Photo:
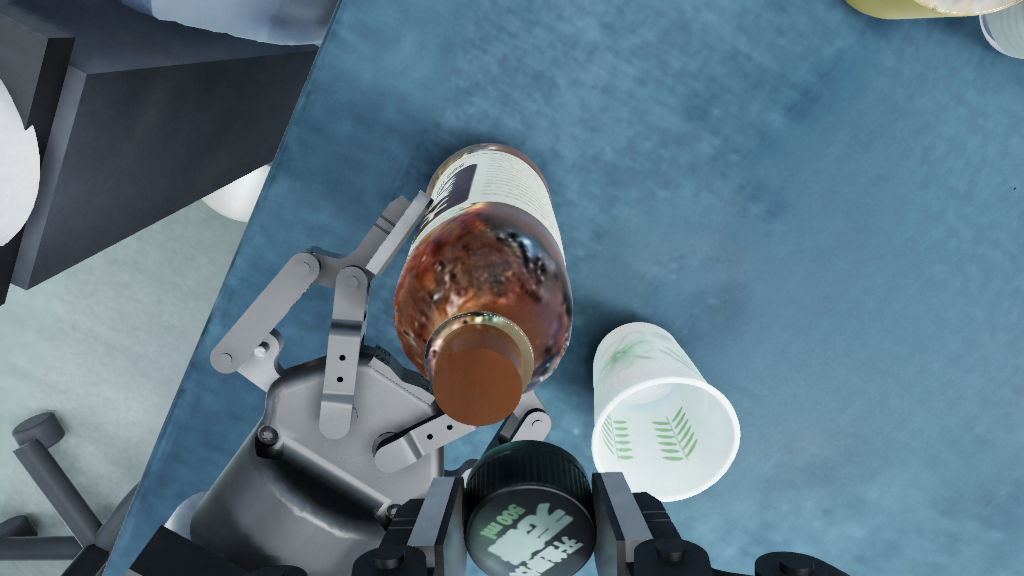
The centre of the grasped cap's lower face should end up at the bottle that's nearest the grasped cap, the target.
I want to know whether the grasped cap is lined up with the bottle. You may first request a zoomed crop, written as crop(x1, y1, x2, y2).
crop(390, 280, 660, 550)
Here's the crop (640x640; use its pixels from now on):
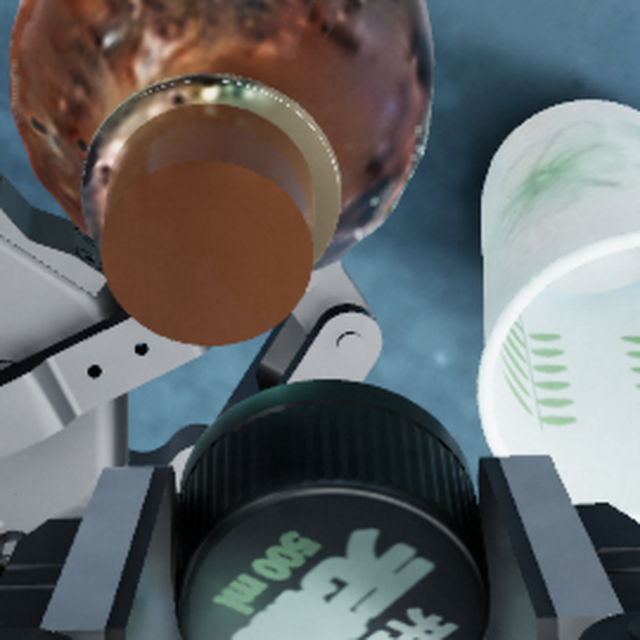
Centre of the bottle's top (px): [206, 256]
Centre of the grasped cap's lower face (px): [326, 501]
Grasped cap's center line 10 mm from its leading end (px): [328, 569]
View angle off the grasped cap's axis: 39°
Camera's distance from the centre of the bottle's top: 18.1 cm
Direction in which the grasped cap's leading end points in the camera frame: [0.01, -0.36, 0.93]
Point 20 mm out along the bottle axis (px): [193, 355]
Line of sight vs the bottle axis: 31°
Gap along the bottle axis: 26.8 mm
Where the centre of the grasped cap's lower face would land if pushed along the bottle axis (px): [325, 353]

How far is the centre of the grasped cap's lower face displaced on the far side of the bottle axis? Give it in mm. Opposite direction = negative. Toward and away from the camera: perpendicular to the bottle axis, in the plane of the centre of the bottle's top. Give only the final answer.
12.4

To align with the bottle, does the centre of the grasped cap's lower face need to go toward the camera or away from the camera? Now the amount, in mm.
12.4 mm toward

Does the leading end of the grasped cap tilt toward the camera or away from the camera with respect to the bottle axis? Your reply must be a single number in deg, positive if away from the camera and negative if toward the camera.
1

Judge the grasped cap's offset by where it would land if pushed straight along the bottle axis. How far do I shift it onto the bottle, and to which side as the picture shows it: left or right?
14.8 mm to the left

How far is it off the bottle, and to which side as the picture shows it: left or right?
14.8 mm to the right
